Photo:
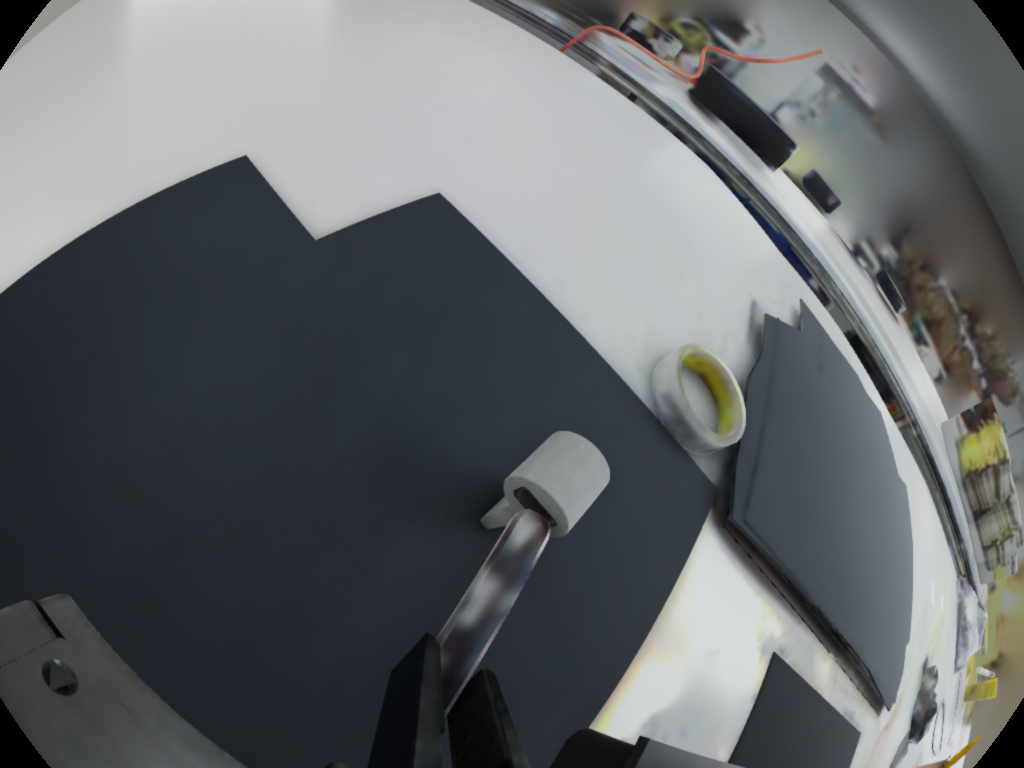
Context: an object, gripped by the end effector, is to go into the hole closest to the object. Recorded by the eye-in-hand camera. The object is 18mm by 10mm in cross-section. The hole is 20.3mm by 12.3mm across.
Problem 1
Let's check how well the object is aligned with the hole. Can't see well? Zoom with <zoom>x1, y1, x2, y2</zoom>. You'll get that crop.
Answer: <zoom>390, 460, 570, 640</zoom>
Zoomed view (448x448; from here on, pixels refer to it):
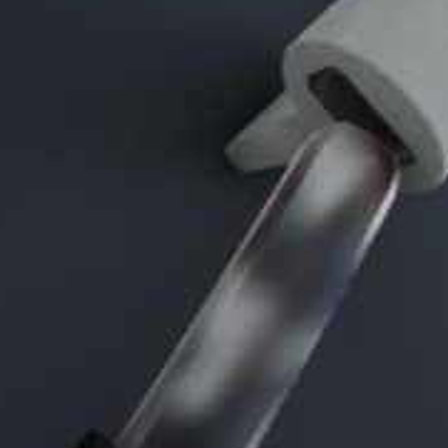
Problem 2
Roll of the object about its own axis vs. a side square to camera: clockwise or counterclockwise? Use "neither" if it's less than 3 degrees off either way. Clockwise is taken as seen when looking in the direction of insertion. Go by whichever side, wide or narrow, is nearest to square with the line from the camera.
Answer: clockwise
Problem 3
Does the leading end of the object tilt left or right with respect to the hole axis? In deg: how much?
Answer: left, 13 degrees
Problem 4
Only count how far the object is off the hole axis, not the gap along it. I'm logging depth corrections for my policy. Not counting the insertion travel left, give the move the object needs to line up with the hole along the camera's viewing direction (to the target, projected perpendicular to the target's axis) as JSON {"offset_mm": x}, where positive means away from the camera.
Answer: {"offset_mm": -1.8}
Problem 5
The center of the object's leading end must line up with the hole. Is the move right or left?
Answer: left
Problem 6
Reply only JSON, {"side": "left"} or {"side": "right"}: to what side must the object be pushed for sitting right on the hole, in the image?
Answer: {"side": "left"}
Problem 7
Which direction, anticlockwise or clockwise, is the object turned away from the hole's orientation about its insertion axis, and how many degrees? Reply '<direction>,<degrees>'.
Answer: anticlockwise,9
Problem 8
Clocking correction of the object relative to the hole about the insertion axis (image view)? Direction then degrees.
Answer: CW 9 deg
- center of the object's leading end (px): (365, 138)
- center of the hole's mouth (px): (359, 120)
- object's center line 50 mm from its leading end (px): (229, 374)
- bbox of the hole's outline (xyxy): [314, 74, 407, 163]
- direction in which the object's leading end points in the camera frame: [0.46, -0.60, 0.65]
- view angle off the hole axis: 63 degrees
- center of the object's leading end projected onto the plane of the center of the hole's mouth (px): (369, 135)
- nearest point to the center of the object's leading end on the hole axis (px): (356, 123)
